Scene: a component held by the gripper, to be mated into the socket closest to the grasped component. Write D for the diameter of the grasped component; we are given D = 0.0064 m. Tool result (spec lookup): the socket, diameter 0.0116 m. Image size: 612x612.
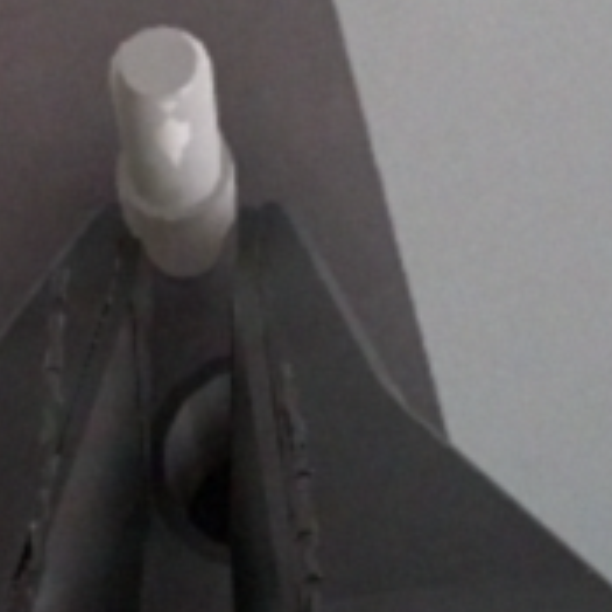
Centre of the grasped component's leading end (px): [185, 242]
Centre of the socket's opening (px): [258, 457]
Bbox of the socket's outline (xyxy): [164, 367, 352, 551]
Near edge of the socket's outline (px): [277, 549]
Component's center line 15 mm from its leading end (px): [167, 124]
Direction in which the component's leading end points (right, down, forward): [0.07, 0.52, 0.85]
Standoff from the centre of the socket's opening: 13.0 mm
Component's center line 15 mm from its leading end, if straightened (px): [159, 119]
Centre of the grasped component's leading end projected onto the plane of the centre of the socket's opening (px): [204, 333]
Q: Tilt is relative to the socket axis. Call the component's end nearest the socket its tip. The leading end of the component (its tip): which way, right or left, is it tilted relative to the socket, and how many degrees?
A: Left, 2°
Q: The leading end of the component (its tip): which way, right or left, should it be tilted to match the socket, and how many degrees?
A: Right, 2°
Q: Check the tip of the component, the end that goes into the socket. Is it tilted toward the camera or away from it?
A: Away from it
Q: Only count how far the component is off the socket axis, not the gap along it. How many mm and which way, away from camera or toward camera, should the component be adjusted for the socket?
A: 8.6 mm toward the camera.
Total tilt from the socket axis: 2 degrees
